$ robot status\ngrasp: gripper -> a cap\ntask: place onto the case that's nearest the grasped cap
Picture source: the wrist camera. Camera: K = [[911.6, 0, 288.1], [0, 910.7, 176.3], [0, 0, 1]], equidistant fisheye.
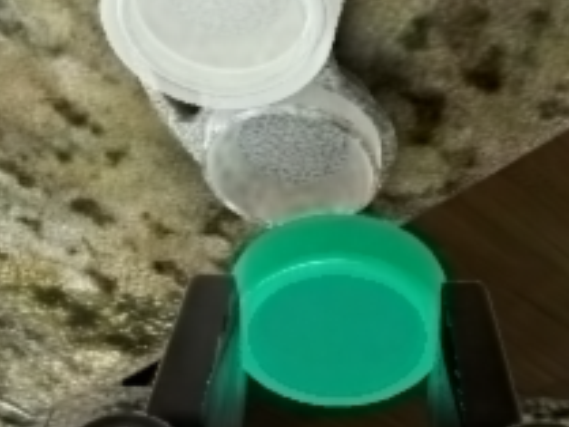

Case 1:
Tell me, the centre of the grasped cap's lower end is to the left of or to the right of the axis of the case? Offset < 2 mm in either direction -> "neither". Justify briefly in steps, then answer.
Leading end at [338, 296], case at [288, 173]
Gap along the axis ≈ 18.4 mm
Pushed straight on, it lands at [347, 198]
Its miss has a component of 61.6 px to the right
Scale that way ≈ 6.51 px/mm
Offset = 61.6 / 6.51 = 9.5 mm
Answer: Right
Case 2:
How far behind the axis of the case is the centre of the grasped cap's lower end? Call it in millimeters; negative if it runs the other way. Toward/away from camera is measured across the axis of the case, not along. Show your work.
Leading end at [338, 296], case at [288, 173]
Gap along the axis ≈ 18.4 mm
Pushed straight on, it lands at [347, 198]
Its miss has a component of 17.6 px away from the viewer
Scale that way ≈ 4.23 px/mm
Offset = 17.6 / 4.23 = 4.2 mm
Answer: 4.2
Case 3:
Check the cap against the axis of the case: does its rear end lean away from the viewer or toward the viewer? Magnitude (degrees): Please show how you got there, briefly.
If it were straight, the cap would be seen about 56° from end-on
It's seen about 44° from end-on
Its rear end leans 56 - 44 = 12° toward the viewer, so its leading end points away from the viewer
Answer: Toward, 12°
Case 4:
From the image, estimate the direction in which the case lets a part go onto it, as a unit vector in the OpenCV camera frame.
[0.11, -0.75, 0.66]
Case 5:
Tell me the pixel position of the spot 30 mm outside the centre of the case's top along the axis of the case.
[262, 342]
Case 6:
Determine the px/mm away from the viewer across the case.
4.3
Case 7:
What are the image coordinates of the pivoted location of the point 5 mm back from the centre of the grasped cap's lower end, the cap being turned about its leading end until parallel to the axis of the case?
[335, 326]
